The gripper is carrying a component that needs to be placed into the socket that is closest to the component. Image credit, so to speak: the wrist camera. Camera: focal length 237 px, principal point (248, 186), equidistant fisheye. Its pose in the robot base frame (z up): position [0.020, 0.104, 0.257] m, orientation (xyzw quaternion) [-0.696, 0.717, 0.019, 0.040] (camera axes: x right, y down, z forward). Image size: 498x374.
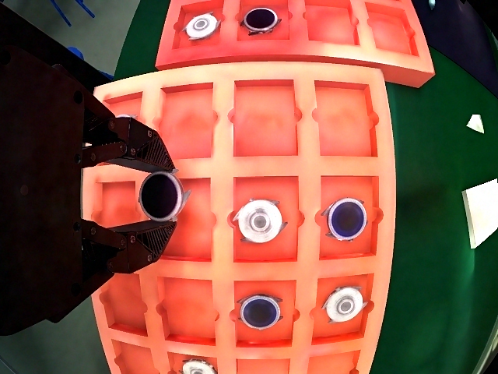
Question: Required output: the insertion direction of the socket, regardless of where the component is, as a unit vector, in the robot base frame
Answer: [0.00, 0.00, -1.00]

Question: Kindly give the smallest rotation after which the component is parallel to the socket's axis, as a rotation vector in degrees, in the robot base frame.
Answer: [4, -1, 0]

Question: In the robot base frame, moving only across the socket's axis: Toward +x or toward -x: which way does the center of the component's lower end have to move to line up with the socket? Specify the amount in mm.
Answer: 24 mm -x

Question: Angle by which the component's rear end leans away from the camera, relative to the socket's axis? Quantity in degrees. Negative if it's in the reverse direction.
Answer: 4.2

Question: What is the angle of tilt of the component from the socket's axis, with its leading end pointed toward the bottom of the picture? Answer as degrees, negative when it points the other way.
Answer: 2.0

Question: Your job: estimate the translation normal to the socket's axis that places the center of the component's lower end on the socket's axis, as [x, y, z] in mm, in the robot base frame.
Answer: [-23.6, -3.0, 0.0]

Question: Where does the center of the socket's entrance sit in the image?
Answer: (181, 220)

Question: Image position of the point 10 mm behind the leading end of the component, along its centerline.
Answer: (158, 196)

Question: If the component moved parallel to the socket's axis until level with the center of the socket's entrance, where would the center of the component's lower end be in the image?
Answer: (177, 196)

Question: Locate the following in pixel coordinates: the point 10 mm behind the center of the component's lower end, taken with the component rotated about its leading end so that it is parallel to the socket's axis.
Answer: (159, 196)
